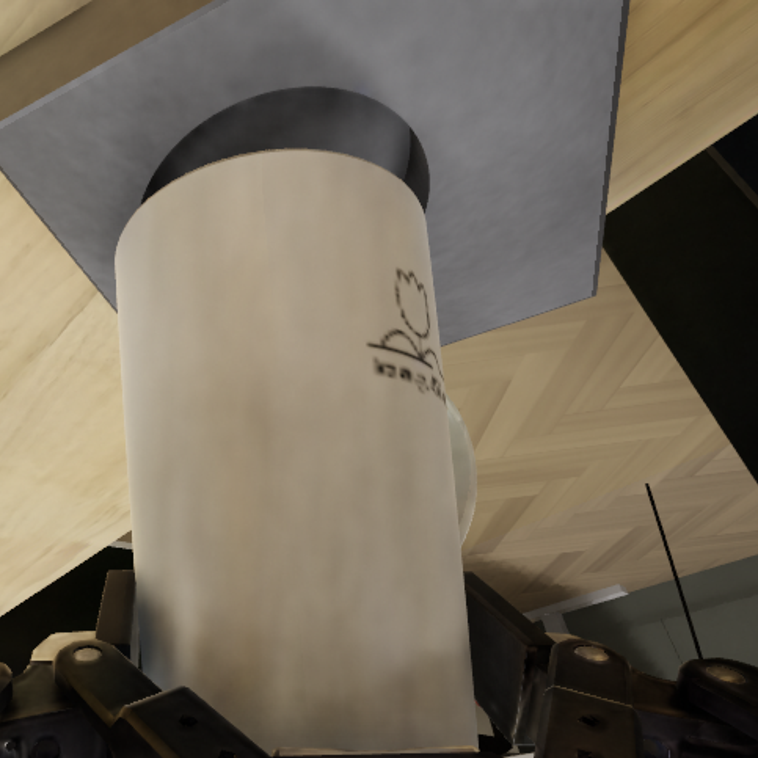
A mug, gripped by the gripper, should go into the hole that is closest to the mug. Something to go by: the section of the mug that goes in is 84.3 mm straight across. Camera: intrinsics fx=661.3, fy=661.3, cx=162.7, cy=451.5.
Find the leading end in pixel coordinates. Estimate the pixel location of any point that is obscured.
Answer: (265, 260)

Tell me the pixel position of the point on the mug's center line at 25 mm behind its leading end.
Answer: (271, 340)

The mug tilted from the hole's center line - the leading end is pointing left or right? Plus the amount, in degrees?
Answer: right, 7°

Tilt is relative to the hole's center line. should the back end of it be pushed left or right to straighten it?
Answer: right

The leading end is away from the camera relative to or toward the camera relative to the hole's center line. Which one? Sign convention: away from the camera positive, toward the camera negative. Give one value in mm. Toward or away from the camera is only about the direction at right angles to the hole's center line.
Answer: -8.3

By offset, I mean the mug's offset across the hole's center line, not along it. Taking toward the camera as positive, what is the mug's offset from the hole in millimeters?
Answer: 8.3 mm

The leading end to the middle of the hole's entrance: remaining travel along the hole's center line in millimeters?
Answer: 19.3 mm

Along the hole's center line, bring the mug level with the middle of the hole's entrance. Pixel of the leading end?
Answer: (254, 215)

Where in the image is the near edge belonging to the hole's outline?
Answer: (250, 97)

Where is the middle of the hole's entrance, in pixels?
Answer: (279, 230)

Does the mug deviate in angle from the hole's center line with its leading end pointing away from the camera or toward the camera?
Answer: toward

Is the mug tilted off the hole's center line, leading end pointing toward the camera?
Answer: yes

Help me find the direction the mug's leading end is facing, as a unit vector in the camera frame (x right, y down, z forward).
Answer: [-0.02, -0.94, 0.33]
